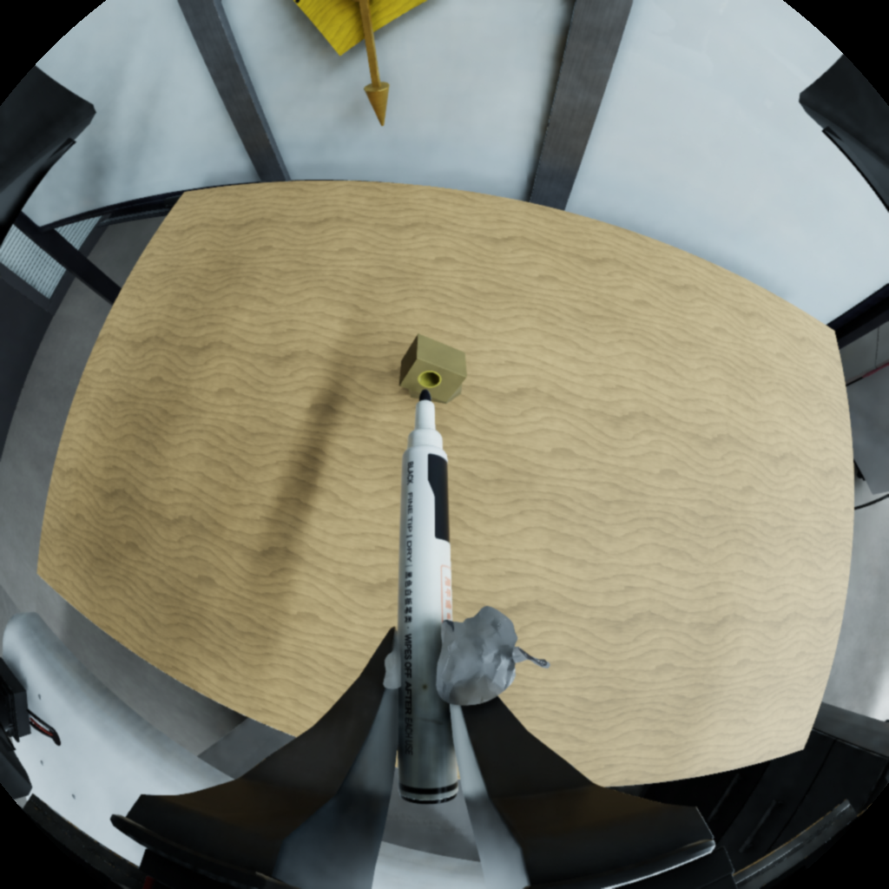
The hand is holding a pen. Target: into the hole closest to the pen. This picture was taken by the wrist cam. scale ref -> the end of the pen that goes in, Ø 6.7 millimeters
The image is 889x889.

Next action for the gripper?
Tilt the pen's back end 4.5° towards the camera, pivoting on its leading end. Shift the pen 1.6 mm right. Then guide it straight in.
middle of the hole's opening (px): (429, 379)
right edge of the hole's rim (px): (439, 379)
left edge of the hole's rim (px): (419, 379)
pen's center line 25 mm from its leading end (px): (424, 449)
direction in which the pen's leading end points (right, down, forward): [-0.02, -0.85, 0.53]
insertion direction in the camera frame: [-0.02, -0.81, 0.59]
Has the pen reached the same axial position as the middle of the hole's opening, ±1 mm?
no
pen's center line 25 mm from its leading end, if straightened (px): (424, 445)
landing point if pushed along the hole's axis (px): (425, 378)
